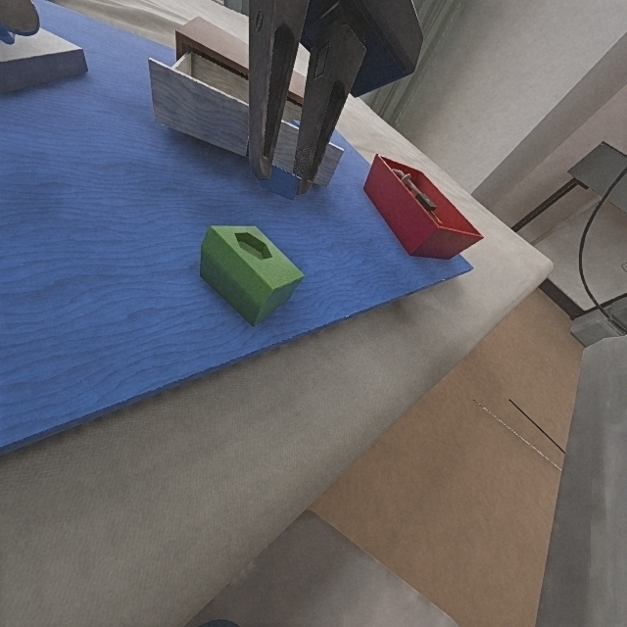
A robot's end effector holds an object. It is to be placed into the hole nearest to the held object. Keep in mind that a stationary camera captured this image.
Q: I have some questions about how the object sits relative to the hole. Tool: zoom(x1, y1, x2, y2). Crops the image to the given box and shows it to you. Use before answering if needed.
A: zoom(190, 140, 320, 270)
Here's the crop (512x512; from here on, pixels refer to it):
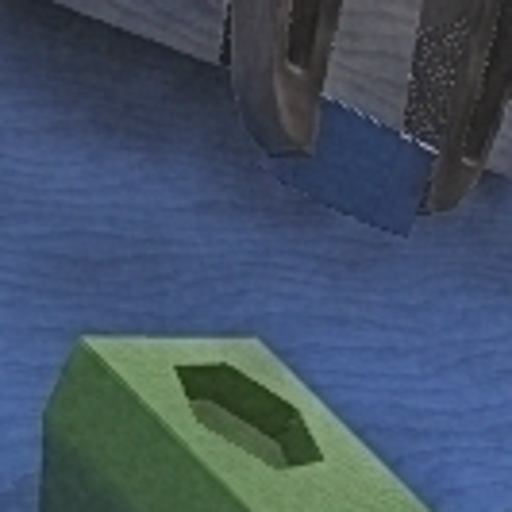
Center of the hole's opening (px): (251, 414)
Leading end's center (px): (334, 203)
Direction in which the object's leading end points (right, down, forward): [-0.40, 0.80, 0.45]
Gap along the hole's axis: 28 mm
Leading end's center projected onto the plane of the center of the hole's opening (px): (244, 359)
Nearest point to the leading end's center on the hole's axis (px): (350, 250)
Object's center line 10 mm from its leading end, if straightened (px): (371, 139)
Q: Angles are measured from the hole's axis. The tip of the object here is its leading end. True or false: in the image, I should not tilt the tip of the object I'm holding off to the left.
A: False
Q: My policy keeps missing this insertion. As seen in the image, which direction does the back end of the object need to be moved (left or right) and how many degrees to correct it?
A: Right, 12 degrees
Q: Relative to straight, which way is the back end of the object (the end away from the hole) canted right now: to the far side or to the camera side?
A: Far side
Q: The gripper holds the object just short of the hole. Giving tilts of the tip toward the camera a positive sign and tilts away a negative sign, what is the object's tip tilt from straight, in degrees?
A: +9°
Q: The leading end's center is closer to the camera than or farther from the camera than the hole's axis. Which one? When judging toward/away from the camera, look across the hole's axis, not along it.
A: Farther
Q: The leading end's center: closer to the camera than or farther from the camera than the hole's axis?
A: Farther
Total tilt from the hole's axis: 15°
